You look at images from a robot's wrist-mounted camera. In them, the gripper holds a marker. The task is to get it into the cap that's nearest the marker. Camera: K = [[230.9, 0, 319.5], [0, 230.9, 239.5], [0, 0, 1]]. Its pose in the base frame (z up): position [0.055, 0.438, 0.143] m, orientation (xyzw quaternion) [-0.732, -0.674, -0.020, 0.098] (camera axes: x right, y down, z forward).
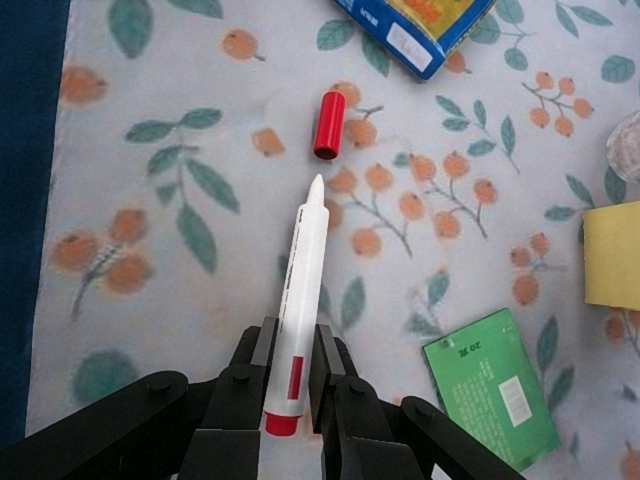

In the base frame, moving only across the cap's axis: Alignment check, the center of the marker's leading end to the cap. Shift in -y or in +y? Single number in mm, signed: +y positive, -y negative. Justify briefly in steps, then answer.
Move right ≈ 1.6 mm, along [0.24, 0.97, 0.10]
Move away from the camera ≈ -2.4 mm, along [0.03, 0.10, -0.99]
y: 1.6 × 0.97 + -2.4 × 0.1 = 1.3 mm
Final answer: 1.3

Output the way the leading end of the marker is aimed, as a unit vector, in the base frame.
[-0.93, 0.25, -0.27]

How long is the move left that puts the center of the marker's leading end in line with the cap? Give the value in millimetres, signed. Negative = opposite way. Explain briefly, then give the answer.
Leading end at (319, 175), cap at (325, 154)
Gap along the axis ≈ 13.4 mm
Pushed straight in, it lands at (322, 155)
Its miss has a component of 2.6 px left
Scale that way ≈ 1.6 px/mm
Offset = 2.6 / 1.6 = 1.6 mm
Final answer: -1.6

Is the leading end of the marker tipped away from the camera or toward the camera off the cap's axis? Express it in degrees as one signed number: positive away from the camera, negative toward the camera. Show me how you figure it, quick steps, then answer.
If it were straight, the marker would be seen about 66° from end-on
It's seen about 51° from end-on
Its back end leans 66 - 51 = 15° toward the camera, so its leading end points away from the camera
Final answer: 15

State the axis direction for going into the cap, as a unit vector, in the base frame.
[-0.97, 0.24, 0.00]

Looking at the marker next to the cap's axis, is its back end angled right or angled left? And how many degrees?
0°

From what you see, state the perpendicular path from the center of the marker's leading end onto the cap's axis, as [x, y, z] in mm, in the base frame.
[0.3, 1.3, 2.5]

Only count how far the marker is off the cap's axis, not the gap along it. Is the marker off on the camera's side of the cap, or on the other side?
the other side

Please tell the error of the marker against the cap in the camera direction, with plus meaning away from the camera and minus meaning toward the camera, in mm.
+2.4 mm
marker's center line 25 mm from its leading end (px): (314, 209)
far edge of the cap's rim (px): (324, 159)
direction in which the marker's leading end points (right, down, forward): [0.12, -0.91, 0.40]
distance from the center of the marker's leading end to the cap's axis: 2.9 mm
